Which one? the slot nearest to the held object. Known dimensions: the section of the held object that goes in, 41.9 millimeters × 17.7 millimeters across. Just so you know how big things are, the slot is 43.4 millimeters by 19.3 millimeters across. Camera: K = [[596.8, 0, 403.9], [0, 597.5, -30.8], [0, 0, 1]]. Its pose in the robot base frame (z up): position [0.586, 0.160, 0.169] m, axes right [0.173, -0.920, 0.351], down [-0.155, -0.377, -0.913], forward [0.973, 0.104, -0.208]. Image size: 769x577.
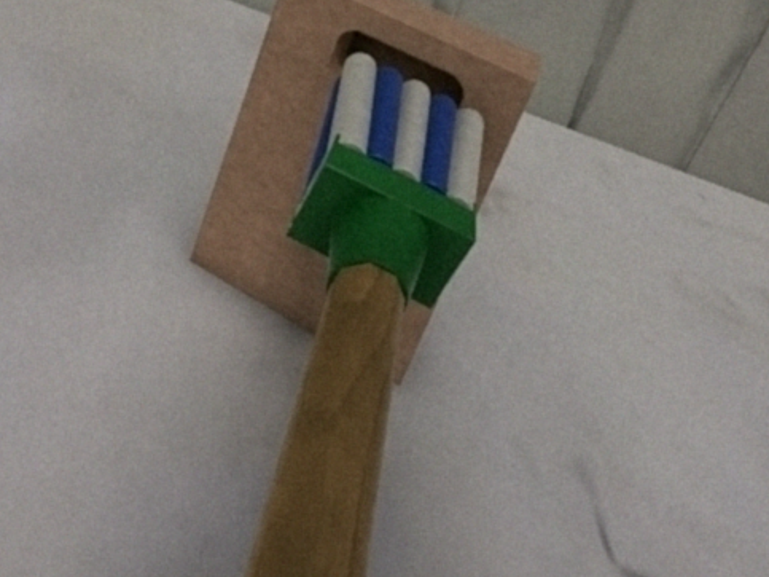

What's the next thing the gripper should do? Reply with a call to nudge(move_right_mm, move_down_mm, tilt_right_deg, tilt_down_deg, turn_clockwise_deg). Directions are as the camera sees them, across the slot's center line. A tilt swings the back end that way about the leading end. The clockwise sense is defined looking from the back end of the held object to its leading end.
nudge(-9.9, -0.3, -9, -9, -7)
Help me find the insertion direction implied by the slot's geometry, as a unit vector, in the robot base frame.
[0.99, -0.11, 0.00]
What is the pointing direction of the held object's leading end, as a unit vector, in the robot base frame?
[0.99, 0.10, 0.08]
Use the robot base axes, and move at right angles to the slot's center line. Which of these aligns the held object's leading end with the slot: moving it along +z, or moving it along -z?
-z
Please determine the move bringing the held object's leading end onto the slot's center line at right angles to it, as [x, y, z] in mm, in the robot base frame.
[1.0, 9.3, -3.3]
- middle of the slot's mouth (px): (394, 79)
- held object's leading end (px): (408, 104)
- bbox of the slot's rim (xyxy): [329, 30, 463, 129]
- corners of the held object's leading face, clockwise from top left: (353, 46), (489, 116), (461, 159), (329, 91)
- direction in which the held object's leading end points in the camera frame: [0.11, -0.27, 0.96]
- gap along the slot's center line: 19 mm
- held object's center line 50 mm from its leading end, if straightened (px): (341, 188)
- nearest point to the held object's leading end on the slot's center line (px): (374, 99)
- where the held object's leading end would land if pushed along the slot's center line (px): (425, 83)
